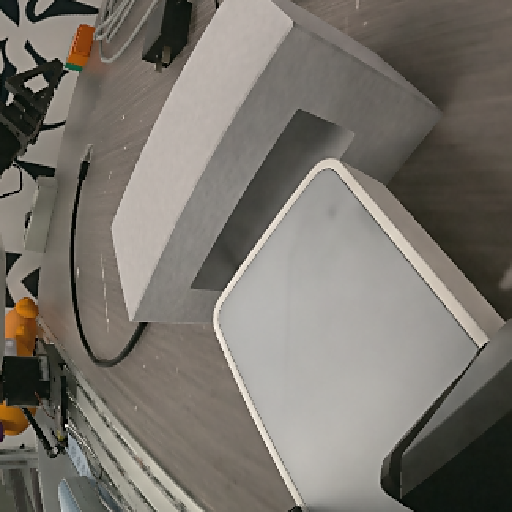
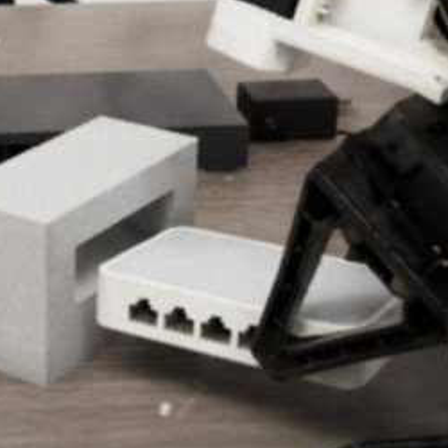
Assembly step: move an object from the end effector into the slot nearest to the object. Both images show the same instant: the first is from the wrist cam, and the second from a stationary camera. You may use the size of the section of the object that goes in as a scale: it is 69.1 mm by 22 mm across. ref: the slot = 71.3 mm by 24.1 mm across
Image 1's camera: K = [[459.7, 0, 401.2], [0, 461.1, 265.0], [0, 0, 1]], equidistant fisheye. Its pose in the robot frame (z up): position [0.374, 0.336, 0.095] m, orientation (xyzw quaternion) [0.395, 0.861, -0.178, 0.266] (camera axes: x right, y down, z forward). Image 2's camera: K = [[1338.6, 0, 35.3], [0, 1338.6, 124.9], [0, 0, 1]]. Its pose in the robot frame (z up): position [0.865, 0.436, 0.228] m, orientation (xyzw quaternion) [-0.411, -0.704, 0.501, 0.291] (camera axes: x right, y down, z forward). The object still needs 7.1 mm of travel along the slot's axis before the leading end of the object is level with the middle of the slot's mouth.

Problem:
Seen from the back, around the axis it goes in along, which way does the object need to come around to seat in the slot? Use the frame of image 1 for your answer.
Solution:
Counterclockwise

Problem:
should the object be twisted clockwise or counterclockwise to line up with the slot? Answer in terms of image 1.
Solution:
counterclockwise

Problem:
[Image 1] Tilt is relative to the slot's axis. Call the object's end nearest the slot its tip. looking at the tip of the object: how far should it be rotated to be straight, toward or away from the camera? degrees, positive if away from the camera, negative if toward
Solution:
-3°

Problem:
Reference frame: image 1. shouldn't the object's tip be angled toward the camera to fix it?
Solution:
yes

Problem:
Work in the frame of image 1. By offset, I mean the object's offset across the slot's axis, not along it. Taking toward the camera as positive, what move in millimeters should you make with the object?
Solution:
9.3 mm

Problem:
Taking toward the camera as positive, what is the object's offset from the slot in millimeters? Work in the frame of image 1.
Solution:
-9.3 mm
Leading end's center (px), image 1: (285, 244)
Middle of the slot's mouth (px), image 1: (266, 214)
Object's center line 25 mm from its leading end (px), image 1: (319, 300)
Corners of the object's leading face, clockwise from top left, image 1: (320, 156), (366, 180), (260, 314), (212, 306)
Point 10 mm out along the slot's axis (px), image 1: (278, 235)
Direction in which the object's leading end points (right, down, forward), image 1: [-0.53, -0.67, 0.52]
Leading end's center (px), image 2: (134, 271)
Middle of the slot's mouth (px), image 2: (126, 244)
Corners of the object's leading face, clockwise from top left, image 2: (95, 266), (172, 226), (170, 276), (93, 321)
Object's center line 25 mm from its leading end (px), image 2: (192, 285)
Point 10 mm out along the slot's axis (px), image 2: (148, 250)
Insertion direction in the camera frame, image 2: [-0.81, -0.19, 0.56]
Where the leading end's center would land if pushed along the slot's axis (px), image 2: (119, 267)
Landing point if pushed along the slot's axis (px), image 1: (277, 229)

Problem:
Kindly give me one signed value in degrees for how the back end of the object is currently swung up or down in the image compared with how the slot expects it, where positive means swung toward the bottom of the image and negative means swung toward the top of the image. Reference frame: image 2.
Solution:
-3°

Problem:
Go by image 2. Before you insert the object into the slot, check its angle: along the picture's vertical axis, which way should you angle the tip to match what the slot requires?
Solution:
Up
